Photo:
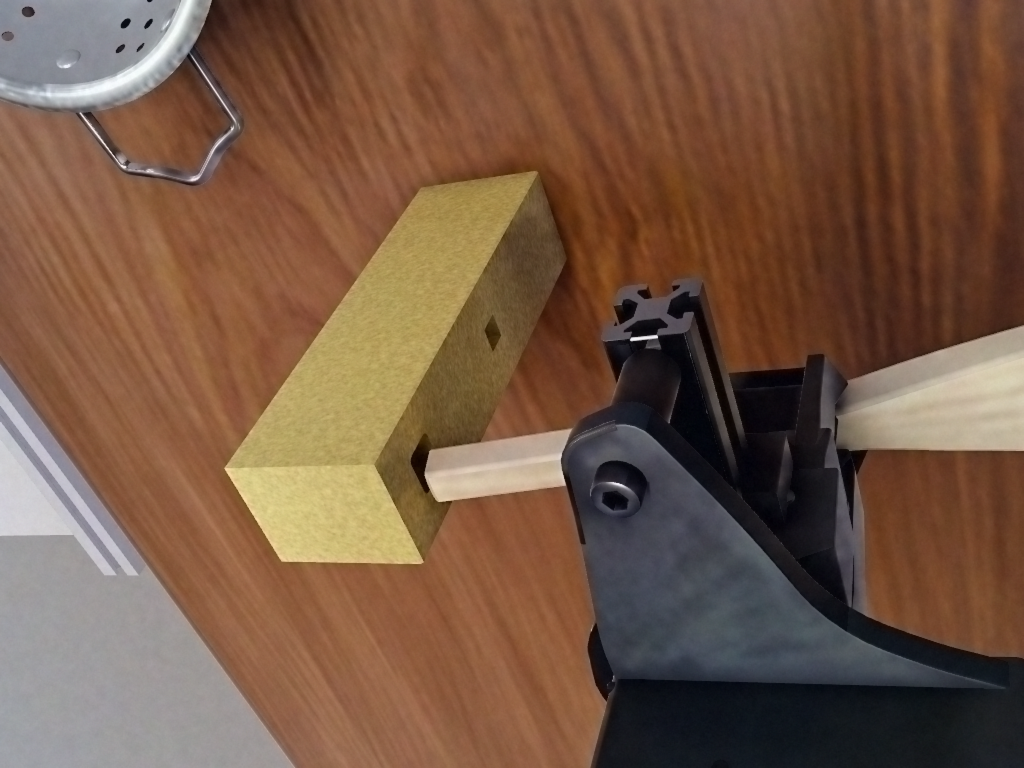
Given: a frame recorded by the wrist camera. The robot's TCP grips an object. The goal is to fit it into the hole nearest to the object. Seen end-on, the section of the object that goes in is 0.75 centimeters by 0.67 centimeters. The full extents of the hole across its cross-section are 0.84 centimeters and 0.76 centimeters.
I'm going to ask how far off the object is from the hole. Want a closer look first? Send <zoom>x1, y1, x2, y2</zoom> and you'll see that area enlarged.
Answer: <zoom>370, 370, 560, 560</zoom>
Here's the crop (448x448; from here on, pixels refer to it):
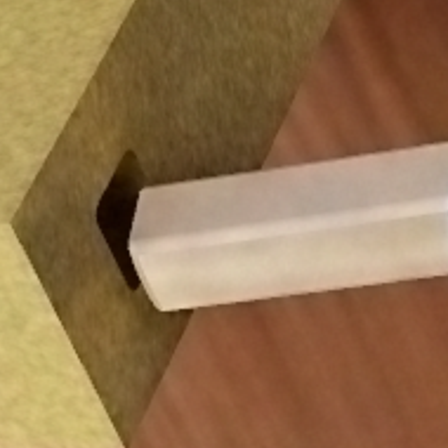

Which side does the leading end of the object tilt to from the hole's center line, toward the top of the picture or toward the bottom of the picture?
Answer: Down

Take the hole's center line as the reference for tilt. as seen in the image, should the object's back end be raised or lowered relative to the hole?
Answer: it should be lowered.

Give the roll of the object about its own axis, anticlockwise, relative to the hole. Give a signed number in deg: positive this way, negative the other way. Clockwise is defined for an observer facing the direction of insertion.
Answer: +4.7

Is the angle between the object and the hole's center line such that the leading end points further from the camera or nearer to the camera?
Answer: Nearer

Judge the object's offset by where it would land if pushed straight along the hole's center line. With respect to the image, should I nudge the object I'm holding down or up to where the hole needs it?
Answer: up

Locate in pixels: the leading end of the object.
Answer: (144, 250)

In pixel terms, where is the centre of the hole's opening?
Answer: (131, 220)

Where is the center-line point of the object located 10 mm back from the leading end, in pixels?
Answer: (271, 234)

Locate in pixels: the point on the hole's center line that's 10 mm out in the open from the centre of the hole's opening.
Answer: (253, 217)

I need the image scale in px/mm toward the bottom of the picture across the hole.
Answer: 13.6

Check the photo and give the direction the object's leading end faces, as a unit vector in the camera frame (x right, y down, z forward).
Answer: [-0.94, 0.14, 0.30]

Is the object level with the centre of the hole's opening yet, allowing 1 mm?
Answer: Yes

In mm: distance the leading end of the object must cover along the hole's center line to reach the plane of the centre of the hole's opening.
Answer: 0.8 mm

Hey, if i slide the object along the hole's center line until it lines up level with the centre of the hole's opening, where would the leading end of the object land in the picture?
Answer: (134, 250)
